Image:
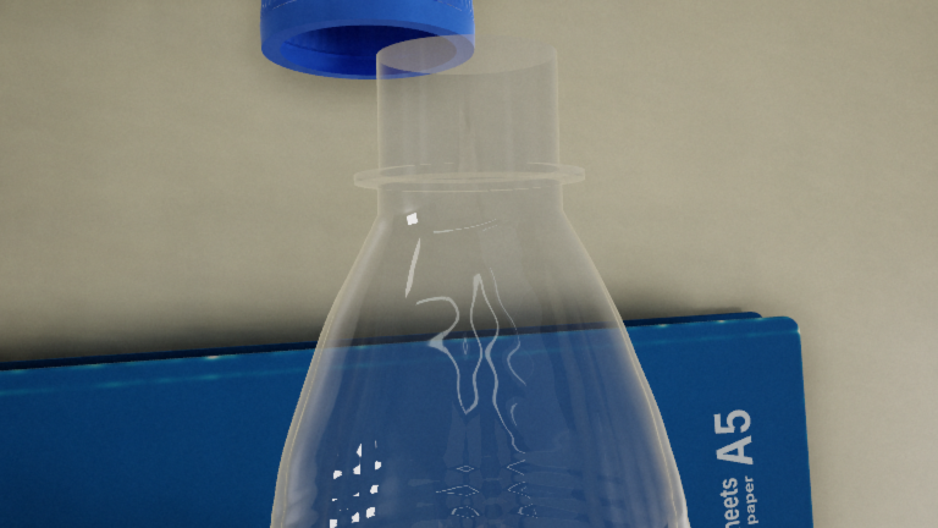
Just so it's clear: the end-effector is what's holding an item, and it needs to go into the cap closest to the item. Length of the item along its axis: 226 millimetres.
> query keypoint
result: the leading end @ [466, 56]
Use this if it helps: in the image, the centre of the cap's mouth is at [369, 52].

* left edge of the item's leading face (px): [375, 57]
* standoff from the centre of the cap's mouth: 3 mm
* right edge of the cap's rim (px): [457, 51]
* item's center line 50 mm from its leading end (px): [475, 414]
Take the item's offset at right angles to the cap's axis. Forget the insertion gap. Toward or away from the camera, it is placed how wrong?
Too much toward the camera
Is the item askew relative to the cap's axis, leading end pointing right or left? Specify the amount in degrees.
0 degrees
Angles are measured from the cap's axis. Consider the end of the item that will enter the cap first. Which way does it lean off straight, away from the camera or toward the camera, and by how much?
Toward the camera, 3°
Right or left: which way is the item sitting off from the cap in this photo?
right
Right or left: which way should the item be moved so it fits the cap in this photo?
left
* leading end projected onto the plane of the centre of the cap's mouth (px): [466, 32]
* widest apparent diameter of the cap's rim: 177 px
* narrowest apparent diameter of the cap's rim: 50 px
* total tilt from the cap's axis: 3 degrees
